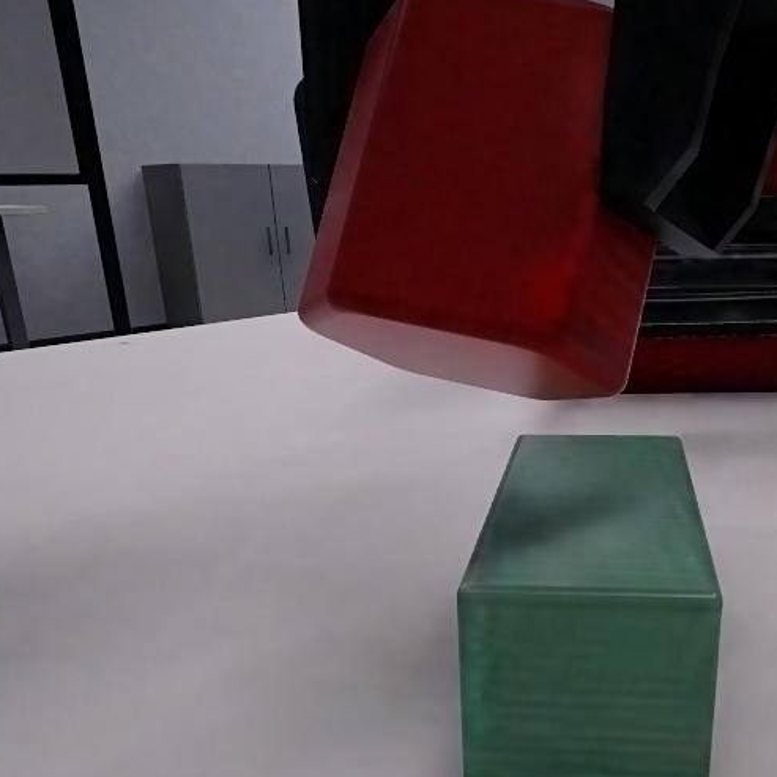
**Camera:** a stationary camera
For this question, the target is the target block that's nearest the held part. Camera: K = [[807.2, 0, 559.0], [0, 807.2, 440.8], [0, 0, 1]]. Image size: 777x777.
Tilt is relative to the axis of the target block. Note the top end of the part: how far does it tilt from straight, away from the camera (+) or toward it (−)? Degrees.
24°
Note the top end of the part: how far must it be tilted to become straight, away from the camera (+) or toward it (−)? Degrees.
-24°
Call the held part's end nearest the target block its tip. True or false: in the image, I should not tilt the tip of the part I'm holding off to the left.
True
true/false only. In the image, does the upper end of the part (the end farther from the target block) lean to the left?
false
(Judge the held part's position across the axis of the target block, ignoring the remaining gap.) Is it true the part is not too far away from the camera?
Yes
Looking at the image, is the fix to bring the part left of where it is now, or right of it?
The fix is to bring it right.
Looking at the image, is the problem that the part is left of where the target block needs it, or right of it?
It's left of it.
